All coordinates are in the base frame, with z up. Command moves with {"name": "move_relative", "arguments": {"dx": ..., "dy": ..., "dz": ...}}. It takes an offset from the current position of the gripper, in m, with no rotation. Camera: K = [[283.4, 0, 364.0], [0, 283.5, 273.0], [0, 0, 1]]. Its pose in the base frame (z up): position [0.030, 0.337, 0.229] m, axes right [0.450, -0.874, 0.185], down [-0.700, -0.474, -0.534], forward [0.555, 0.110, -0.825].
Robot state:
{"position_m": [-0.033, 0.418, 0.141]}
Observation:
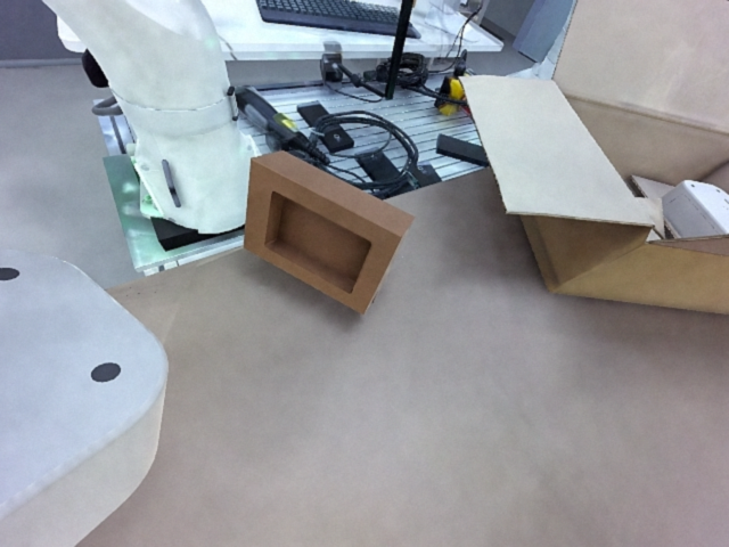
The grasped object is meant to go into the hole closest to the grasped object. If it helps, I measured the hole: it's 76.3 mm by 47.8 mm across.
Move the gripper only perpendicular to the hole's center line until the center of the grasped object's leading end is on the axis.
{"name": "move_relative", "arguments": {"dx": -0.003, "dy": -0.011, "dz": -0.010}}
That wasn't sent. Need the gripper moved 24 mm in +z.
{"name": "move_relative", "arguments": {"dx": 0.000, "dy": 0.000, "dz": 0.024}}
